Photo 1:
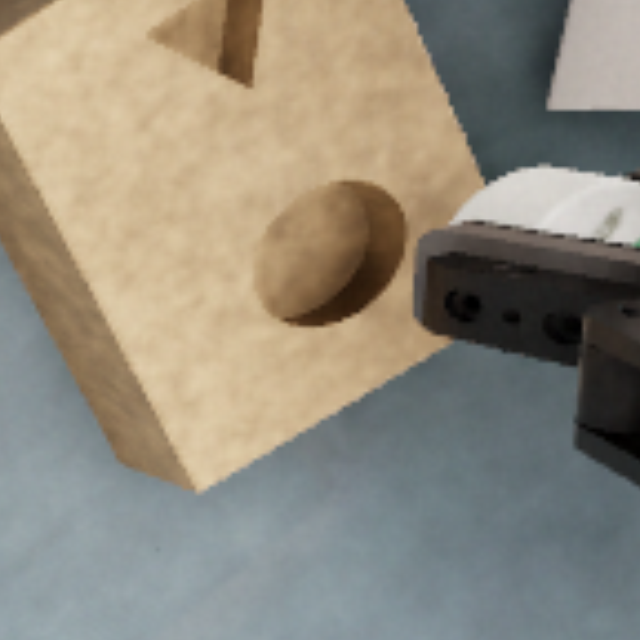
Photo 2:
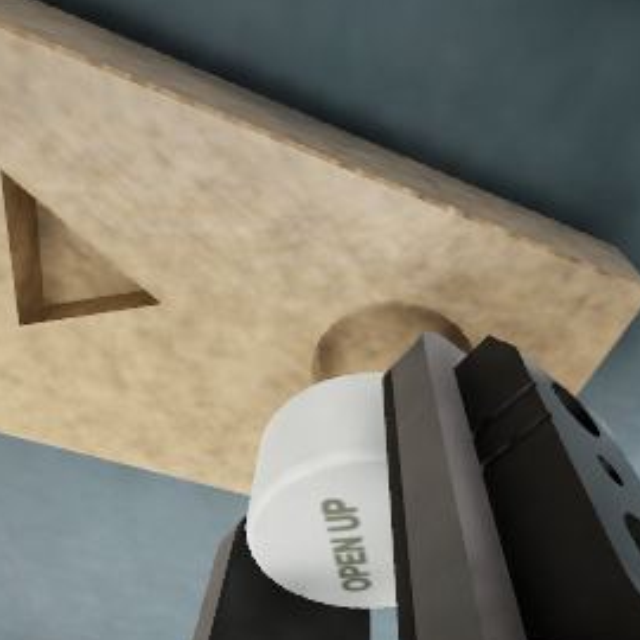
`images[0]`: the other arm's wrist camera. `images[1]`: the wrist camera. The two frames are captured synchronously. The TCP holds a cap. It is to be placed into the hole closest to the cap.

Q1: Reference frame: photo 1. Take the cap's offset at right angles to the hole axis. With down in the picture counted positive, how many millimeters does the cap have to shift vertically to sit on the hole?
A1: 7.7 mm
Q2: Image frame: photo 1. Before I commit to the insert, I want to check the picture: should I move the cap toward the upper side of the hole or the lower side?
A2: Move it toward the lower side in the picture.
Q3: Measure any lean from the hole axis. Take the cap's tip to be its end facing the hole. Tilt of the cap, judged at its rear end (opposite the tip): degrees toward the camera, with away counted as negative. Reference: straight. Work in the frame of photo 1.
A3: -4°
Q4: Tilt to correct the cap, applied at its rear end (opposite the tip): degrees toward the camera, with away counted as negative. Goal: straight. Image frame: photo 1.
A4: 4°
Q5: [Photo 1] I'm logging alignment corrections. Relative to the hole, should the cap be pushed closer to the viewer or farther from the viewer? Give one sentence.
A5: It should be pushed closer to the viewer.
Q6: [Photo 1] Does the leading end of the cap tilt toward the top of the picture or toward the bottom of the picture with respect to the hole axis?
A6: Up
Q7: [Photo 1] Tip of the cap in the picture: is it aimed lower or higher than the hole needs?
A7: higher
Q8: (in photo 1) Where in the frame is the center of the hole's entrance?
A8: (329, 254)
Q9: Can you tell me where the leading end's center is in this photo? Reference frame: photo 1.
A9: (511, 244)
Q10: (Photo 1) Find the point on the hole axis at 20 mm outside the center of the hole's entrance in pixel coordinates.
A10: (423, 270)
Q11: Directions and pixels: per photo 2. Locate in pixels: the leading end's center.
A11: (373, 463)
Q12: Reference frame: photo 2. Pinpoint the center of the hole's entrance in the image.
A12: (394, 378)
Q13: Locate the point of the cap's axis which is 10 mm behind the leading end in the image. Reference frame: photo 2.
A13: (374, 519)
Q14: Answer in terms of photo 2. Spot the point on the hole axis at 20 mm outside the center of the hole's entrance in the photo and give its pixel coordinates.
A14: (391, 445)
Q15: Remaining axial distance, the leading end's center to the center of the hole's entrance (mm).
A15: 32.3 mm
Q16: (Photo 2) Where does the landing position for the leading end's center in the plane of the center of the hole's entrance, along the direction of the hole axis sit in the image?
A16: (383, 345)
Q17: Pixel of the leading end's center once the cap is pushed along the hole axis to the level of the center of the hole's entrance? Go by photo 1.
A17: (349, 221)
